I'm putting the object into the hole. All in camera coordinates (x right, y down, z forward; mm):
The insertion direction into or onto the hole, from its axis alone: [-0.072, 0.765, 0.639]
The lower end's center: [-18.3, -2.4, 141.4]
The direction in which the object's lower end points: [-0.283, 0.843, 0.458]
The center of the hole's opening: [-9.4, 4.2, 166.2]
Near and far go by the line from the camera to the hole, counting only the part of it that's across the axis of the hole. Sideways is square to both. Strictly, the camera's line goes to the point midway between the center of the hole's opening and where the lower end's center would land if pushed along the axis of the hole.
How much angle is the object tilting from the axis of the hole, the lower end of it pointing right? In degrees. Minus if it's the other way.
-13.0
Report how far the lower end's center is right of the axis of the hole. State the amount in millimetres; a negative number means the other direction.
-11.2
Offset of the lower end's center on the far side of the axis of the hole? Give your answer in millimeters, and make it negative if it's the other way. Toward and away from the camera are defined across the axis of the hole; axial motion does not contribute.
-14.3
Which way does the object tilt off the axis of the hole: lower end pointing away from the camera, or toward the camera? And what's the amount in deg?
Toward, 10.5 degrees
